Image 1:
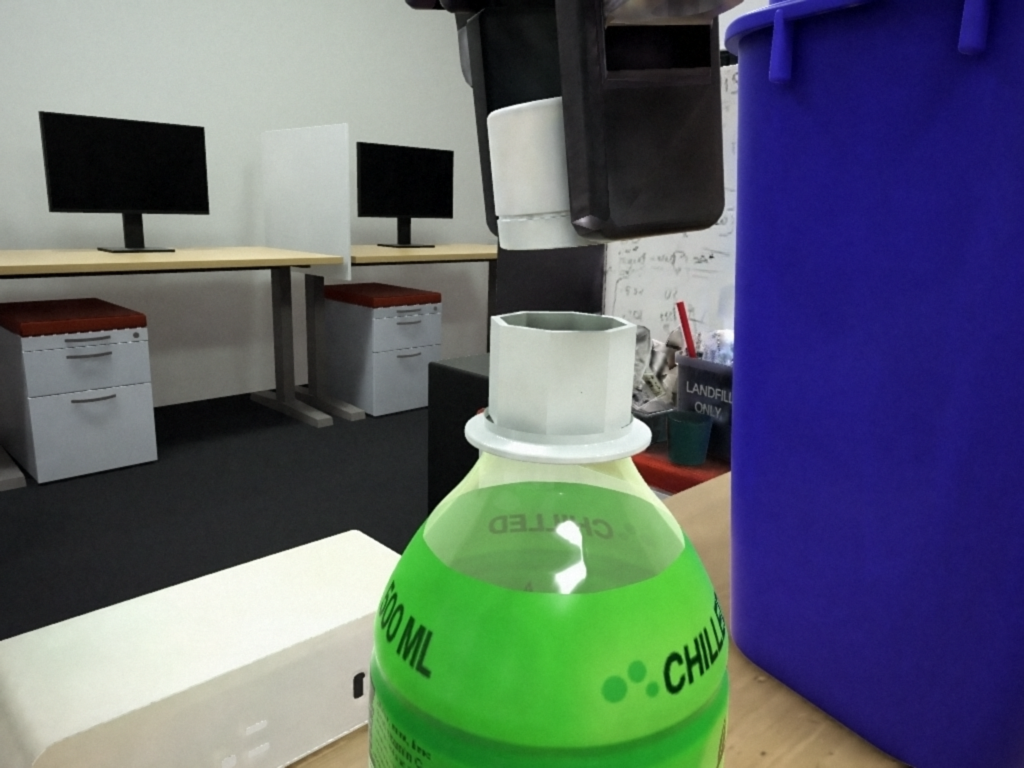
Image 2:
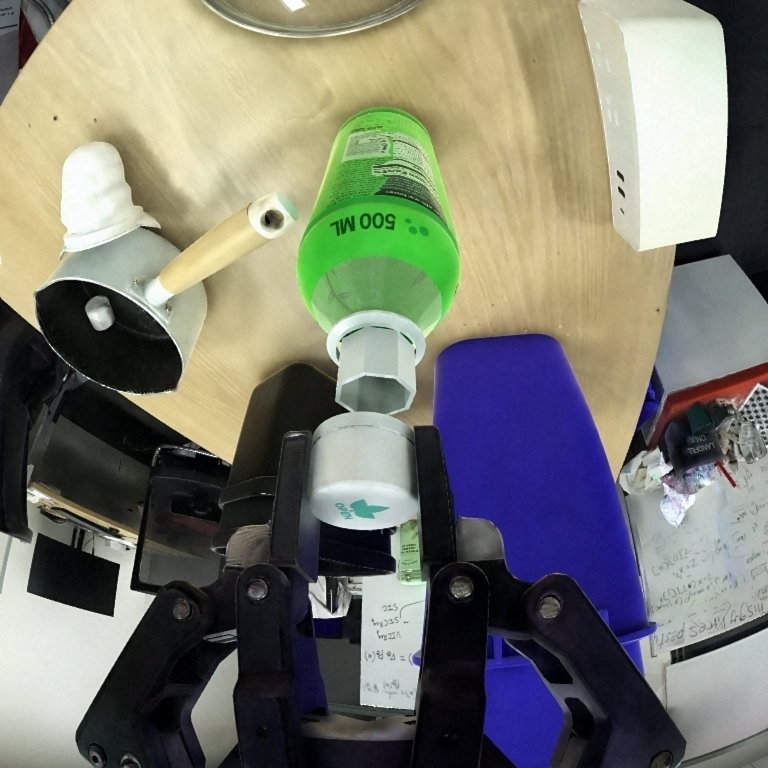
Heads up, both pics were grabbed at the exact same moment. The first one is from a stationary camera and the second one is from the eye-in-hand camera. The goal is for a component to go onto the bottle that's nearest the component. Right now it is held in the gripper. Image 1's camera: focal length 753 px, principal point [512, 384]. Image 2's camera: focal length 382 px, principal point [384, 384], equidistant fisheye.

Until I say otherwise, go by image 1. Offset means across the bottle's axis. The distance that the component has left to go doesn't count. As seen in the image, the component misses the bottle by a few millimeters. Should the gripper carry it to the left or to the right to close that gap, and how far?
To the left, 4.0 mm
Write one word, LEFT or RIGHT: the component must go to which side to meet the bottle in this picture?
LEFT
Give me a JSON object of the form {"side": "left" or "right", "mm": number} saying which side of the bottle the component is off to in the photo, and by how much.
{"side": "right", "mm": 4.0}
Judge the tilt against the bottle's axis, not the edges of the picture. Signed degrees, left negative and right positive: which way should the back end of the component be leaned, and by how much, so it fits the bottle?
+8°
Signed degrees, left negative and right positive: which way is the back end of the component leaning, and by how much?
-8°
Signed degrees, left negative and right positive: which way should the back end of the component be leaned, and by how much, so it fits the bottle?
+8°
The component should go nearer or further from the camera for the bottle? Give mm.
Further, 0.9 mm.
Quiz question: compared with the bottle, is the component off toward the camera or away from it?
Toward it
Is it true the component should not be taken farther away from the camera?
No
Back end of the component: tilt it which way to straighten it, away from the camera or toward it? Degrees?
Away from the camera, 2°
